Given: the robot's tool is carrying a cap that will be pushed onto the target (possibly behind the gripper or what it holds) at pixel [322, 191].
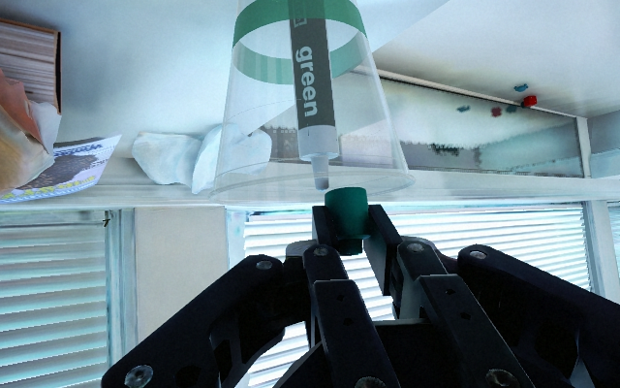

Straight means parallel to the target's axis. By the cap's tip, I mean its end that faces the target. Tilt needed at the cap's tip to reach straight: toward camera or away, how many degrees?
Toward, 9°
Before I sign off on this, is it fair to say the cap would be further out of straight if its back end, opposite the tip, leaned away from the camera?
No
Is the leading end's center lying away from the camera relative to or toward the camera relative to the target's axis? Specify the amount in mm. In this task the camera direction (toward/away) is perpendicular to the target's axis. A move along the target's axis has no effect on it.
Can't tell exactly from this view: probably between 11.0 mm toward and 4.0 mm away. A closer look or another angle would help.
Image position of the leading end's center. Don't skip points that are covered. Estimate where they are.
(345, 192)
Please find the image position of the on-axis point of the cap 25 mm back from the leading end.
(349, 249)
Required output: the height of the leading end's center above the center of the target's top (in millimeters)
1.5 mm
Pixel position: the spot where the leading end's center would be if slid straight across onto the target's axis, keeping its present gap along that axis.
(322, 194)
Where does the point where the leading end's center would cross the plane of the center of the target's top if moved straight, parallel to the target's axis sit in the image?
(344, 188)
